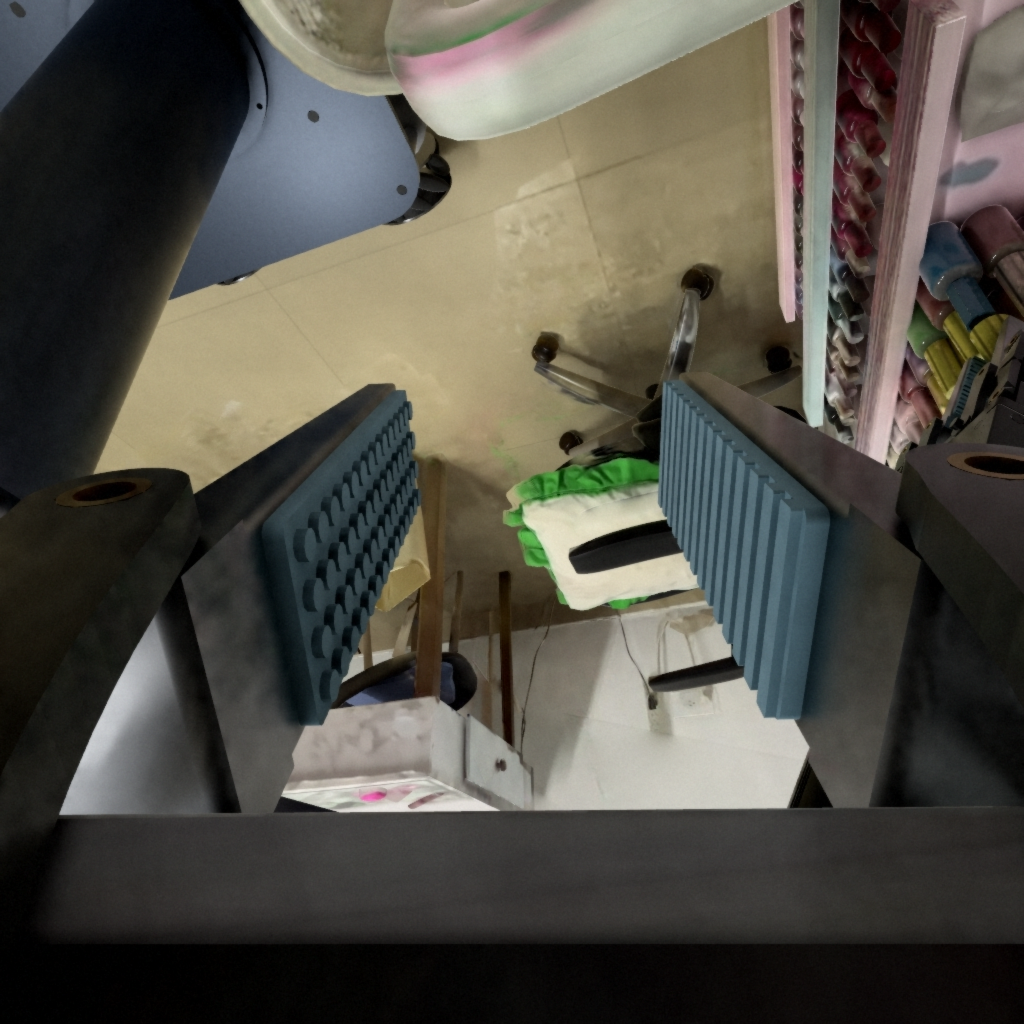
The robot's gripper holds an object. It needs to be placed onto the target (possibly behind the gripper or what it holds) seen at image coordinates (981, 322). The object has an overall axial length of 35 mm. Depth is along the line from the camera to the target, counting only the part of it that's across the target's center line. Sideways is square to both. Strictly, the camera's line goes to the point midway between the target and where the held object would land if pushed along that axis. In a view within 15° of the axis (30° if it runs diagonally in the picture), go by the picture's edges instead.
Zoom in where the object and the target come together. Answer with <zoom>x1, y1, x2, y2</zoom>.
<zoom>924, 290, 1024, 390</zoom>
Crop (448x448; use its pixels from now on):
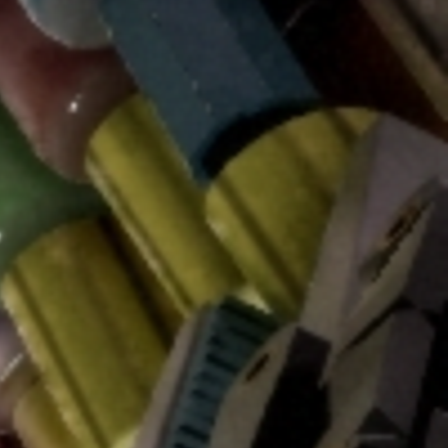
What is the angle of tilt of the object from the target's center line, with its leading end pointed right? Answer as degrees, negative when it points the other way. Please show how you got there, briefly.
Leading end at (294, 170)
10 mm back along its center line: (332, 223)
If it were straight, that would be at (327, 223)
The difference has a component of 4.6 px right
At about 9.93 px/mm, that's 4.6 / 9.93 = 0.5 mm
Its back end leans asin(0.5 / 10) = 3° that way, so its leading end points left
Answer: -3
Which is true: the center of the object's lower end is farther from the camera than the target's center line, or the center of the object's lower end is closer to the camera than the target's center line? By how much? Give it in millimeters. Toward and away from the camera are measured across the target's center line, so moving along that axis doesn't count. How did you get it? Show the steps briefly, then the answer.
Leading end at (294, 170), target at (258, 144)
Gap along the axis ≈ 5.0 mm
Pushed straight on, it lands at (278, 144)
Its miss has a component of 10.0 px farther from the camera
Scale that way ≈ 4.79 px/mm
Offset = 10.0 / 4.79 = 2.1 mm
Answer: 2.1 mm farther
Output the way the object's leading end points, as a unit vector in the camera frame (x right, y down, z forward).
[-0.08, -0.83, 0.56]
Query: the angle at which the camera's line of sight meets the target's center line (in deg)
52
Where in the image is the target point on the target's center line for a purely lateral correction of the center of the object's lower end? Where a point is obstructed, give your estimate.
(273, 170)
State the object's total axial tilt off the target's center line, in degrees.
4
